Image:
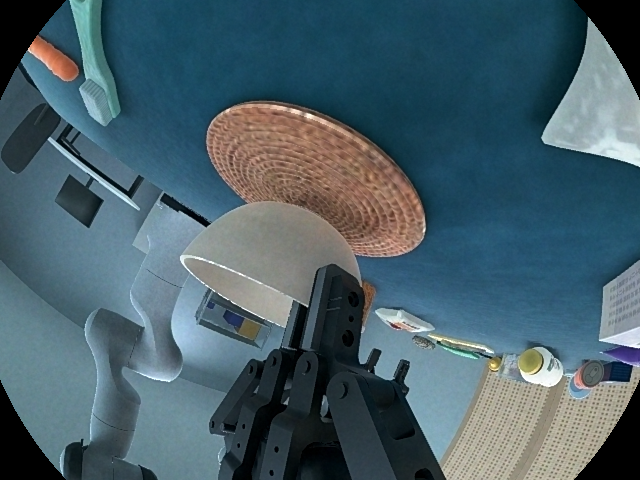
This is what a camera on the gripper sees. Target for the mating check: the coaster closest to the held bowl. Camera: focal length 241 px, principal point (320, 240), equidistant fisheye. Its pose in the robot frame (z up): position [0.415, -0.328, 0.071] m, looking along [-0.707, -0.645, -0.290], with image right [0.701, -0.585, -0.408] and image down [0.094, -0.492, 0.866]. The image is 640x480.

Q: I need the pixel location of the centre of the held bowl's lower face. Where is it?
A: (302, 228)

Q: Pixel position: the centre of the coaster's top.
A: (304, 203)

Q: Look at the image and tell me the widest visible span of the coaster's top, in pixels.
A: 240 px

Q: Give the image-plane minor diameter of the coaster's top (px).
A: 110 px

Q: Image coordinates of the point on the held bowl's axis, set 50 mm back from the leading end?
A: (272, 290)

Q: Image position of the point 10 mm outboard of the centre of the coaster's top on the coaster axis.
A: (297, 215)

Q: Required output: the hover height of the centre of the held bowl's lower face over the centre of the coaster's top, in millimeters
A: 12.3 mm

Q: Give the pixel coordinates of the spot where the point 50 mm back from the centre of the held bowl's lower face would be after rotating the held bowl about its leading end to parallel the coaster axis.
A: (271, 291)

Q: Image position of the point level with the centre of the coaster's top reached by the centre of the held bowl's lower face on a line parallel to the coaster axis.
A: (309, 213)

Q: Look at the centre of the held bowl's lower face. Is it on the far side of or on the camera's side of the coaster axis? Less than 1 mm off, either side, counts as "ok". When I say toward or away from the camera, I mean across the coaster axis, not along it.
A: Far side

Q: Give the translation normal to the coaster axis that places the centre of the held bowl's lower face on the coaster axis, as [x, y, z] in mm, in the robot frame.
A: [6.6, 13.0, 0.0]

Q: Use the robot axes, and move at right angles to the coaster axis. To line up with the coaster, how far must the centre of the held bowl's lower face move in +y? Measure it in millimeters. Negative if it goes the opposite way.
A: 13.0

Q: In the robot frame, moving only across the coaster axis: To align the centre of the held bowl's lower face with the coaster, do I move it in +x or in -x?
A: +x

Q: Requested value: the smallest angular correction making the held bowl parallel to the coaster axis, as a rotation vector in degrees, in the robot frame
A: [7, -10, 0]

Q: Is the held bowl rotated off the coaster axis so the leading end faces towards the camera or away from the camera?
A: Away

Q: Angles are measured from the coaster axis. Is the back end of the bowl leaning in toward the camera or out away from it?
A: toward

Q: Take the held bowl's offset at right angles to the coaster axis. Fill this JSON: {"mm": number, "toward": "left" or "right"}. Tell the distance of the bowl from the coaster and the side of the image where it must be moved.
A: {"mm": 6.7, "toward": "left"}

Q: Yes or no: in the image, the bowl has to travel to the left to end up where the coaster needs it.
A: Yes
